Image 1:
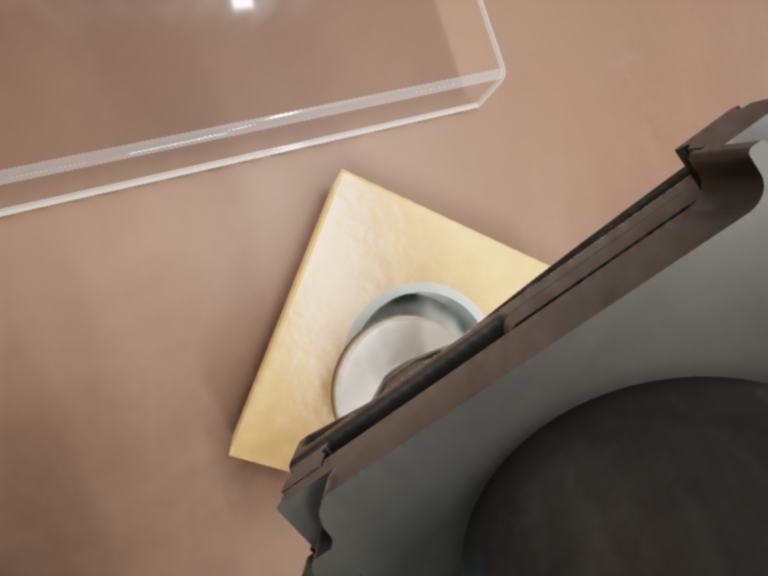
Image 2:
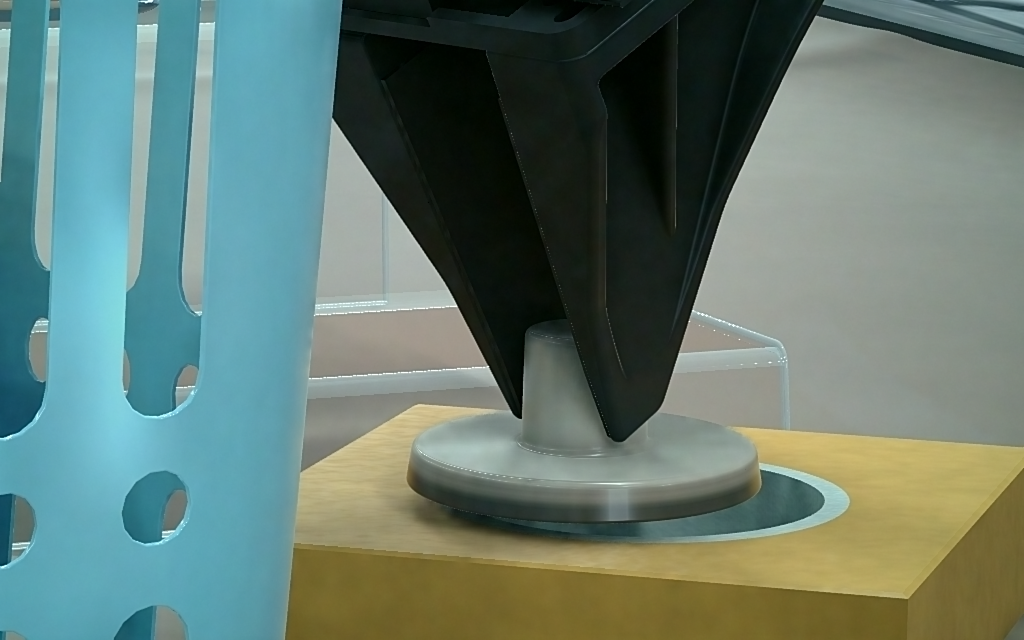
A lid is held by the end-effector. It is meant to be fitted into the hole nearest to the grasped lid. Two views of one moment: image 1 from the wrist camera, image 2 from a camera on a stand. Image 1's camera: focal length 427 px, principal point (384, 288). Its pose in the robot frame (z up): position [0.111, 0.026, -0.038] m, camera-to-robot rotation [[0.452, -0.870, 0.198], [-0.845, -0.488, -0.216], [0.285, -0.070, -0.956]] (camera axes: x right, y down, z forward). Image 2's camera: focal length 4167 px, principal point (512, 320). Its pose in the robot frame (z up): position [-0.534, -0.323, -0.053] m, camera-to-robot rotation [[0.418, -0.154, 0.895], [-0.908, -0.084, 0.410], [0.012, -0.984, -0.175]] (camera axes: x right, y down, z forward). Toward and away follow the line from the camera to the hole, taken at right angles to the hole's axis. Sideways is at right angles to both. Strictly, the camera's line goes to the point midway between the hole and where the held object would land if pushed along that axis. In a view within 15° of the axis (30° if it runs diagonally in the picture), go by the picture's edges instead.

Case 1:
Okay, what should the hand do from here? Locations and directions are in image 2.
Shift the lid 0.010 m right and 0.010 m farther from the camera. Then slide it straight in.
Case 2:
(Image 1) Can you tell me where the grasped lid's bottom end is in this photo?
(404, 389)
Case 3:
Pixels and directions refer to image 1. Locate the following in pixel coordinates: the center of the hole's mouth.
(424, 366)
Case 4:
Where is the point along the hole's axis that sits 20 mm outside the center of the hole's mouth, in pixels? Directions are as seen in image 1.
(444, 371)
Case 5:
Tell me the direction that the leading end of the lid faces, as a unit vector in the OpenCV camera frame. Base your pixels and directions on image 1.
[-0.28, 0.05, 0.96]
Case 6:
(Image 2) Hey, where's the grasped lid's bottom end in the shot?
(583, 481)
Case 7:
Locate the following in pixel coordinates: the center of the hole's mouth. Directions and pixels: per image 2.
(641, 495)
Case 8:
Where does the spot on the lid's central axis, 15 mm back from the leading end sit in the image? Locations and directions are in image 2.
(585, 396)
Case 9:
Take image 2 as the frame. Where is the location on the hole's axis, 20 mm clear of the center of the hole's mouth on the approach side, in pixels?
(643, 383)
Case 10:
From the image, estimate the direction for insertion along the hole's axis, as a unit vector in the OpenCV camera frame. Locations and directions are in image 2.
[-0.01, 0.98, 0.17]
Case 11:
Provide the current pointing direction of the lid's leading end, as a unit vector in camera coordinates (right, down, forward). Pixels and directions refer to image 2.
[-0.01, 0.98, 0.19]
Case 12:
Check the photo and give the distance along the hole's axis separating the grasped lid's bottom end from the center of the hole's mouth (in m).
0.004 m
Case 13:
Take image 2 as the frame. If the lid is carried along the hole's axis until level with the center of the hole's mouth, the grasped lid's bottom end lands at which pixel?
(583, 506)
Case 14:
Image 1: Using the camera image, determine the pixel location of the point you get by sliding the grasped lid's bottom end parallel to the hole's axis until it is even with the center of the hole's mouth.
(400, 387)
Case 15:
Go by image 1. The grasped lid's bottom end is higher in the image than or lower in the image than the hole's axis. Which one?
Lower
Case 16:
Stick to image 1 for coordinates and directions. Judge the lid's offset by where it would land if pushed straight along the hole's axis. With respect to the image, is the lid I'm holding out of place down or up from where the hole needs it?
down
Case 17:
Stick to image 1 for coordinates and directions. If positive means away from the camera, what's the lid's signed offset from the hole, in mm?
-7 mm
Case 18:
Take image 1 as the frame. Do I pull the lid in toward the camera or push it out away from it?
Push it out away from the camera, 7 mm.
